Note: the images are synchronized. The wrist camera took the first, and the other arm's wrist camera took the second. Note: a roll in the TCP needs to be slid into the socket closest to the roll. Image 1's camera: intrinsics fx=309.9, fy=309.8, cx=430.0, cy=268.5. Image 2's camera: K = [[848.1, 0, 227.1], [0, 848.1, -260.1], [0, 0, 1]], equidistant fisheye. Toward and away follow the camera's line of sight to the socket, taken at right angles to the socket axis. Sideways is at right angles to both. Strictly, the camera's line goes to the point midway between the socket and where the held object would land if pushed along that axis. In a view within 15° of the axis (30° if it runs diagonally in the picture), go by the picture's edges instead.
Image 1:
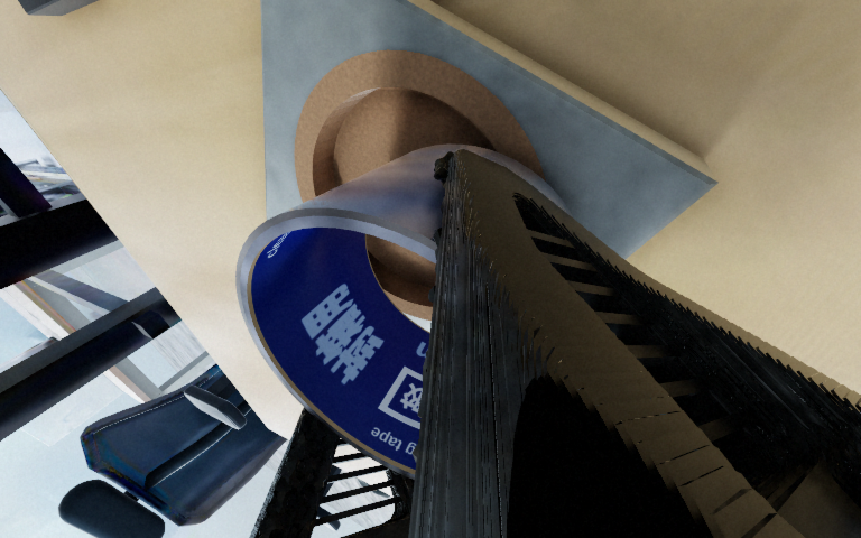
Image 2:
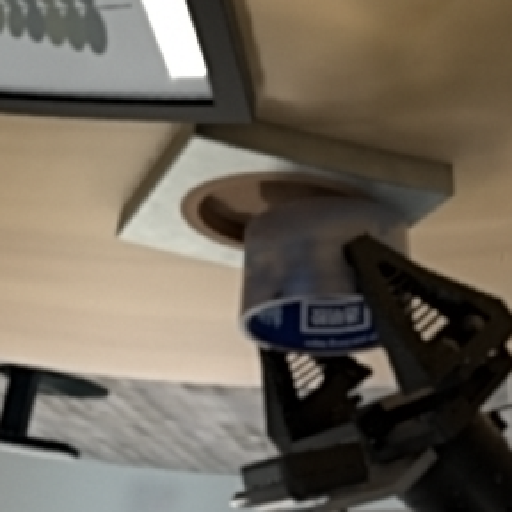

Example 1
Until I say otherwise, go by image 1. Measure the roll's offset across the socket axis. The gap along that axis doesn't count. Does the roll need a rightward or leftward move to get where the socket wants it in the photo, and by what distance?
Leftward, 25.9 mm
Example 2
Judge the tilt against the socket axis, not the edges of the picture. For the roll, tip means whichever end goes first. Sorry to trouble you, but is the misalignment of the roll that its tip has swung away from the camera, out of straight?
Yes
